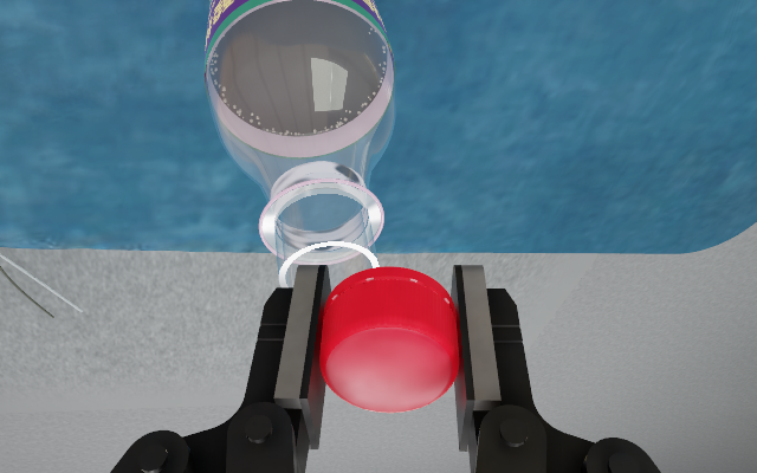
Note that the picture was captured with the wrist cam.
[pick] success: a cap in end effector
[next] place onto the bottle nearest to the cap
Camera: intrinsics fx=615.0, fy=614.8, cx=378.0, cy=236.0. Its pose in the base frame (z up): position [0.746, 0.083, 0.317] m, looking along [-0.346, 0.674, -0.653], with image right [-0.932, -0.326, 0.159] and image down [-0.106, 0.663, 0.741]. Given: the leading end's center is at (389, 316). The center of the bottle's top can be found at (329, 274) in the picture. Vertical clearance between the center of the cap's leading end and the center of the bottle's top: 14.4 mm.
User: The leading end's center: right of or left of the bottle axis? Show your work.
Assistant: Leading end at (389, 316), bottle at (329, 274)
Gap along the axis ≈ 14.4 mm
Pushed straight on, it lands at (379, 268)
Its miss has a component of 50.4 px right
Scale that way ≈ 4.04 px/mm
Offset = 50.4 / 4.04 = 12.5 mm
=> Right
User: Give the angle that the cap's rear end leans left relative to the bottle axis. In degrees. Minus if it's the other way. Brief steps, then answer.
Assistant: Leading end at (389, 316)
10 mm back along its center line: (389, 348)
If it were straight, that would be at (397, 353)
The difference has a component of 7.2 px left
At about 4.51 px/mm, that's 7.2 / 4.51 = 1.6 mm
Its rear end leans asin(1.6 / 10) = 9° that way, so its leading end points right
=> 9
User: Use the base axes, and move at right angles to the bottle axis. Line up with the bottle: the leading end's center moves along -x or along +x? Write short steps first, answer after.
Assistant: Move right ≈ -12.5 mm, along [-0.92, -0.40, 0.00]
Move farther from the camera ≈ -1.1 mm, along [-0.40, 0.92, 0.00]
x: -12.5 × -0.92 + -1.1 × -0.4 = 11.9 mm
=> +x
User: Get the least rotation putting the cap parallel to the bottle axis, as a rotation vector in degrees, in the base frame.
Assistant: [-8, -14, 0]
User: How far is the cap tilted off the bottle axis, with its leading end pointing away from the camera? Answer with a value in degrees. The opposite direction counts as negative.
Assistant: 13
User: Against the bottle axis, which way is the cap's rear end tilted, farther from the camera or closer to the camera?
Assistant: Closer
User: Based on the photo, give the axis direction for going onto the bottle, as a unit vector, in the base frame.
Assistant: [0.00, 0.00, -1.00]
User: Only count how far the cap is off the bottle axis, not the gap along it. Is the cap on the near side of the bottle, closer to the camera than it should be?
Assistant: No
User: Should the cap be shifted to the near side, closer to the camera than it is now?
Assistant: Yes
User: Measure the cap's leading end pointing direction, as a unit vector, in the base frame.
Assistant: [-0.23, 0.14, -0.96]
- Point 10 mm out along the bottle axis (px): (334, 308)
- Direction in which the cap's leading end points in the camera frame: [0.02, -0.60, 0.80]
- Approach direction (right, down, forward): [-0.16, -0.74, 0.65]
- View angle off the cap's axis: 44 degrees
